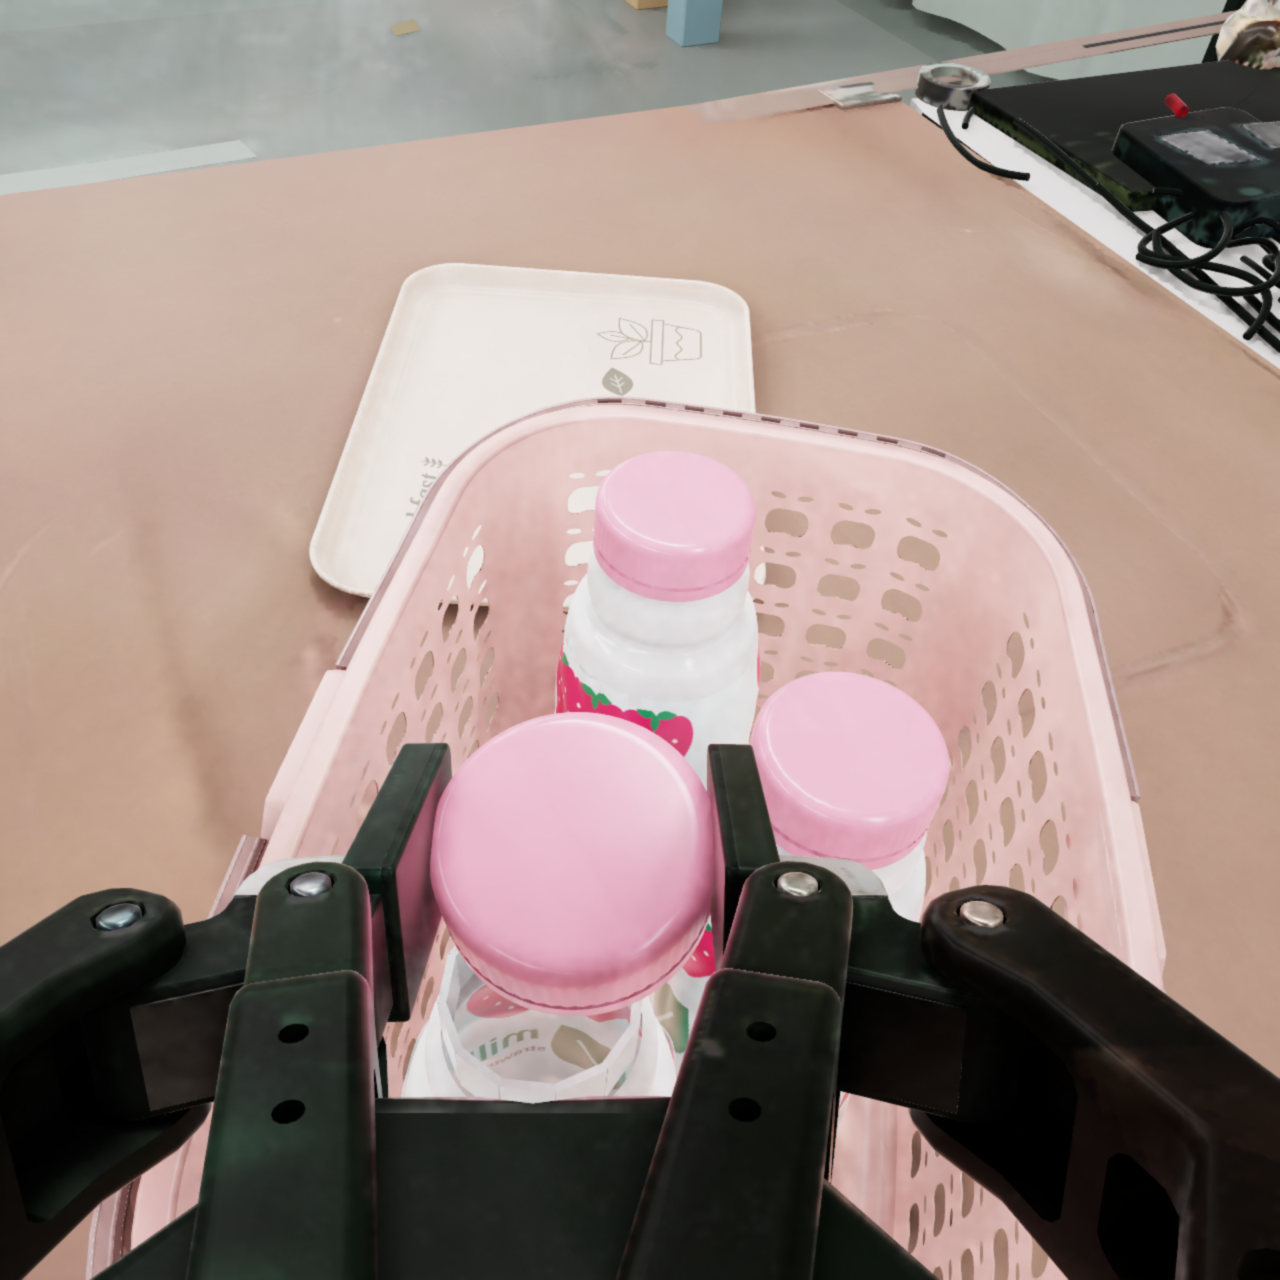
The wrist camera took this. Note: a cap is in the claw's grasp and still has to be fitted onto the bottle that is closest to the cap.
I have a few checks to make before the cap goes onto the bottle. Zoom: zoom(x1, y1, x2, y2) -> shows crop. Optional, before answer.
zoom(330, 640, 950, 1260)
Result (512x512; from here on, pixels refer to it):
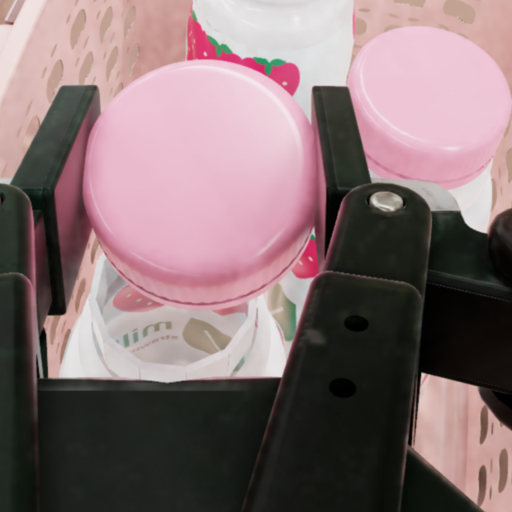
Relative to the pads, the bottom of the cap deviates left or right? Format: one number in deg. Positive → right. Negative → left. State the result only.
0
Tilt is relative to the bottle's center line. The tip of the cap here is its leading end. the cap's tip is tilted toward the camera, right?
no
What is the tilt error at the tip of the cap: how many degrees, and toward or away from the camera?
10° away from the camera
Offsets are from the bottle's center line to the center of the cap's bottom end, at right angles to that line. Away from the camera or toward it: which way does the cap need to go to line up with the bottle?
toward
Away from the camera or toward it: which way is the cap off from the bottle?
away
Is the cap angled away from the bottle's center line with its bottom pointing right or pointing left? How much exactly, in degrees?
Right, 4°
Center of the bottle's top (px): [175, 287]
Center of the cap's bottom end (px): [205, 195]
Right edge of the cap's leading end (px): [317, 192]
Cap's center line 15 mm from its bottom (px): [200, 162]
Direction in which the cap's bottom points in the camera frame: [0.00, 0.54, 0.84]
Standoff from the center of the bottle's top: 31.9 mm
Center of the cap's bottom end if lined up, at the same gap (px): [174, 207]
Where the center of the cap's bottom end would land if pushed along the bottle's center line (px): [202, 276]
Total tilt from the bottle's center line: 11°
